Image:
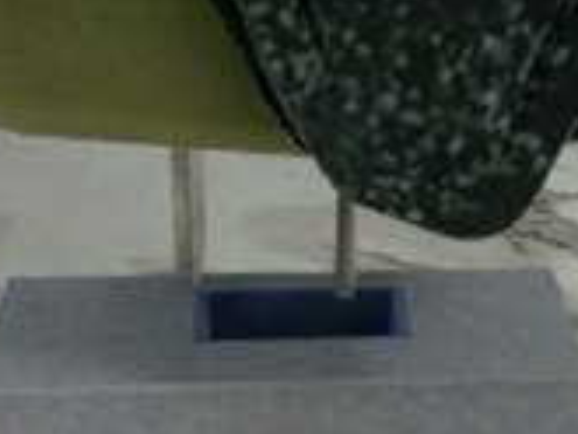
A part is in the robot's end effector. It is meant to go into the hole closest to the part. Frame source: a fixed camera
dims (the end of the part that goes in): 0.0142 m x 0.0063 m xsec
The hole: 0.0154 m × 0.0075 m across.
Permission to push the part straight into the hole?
Not yet. Swing the part's tail end 2° left, pivoting on its bottom. Turn it 8° counterclockwise, as seen from its tail end. Shift the part 3 mm right and 2 mm towards the camera. Then slide it straight in.
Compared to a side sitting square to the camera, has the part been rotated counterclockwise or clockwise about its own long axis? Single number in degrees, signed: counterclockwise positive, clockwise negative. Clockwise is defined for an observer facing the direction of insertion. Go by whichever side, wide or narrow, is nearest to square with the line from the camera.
-8
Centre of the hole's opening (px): (301, 313)
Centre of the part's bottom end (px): (268, 283)
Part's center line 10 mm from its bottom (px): (269, 171)
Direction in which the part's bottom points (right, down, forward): [-0.07, 0.85, 0.53]
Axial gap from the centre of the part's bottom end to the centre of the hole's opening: 2 mm
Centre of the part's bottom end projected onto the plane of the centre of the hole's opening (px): (269, 300)
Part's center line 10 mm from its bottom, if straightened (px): (264, 172)
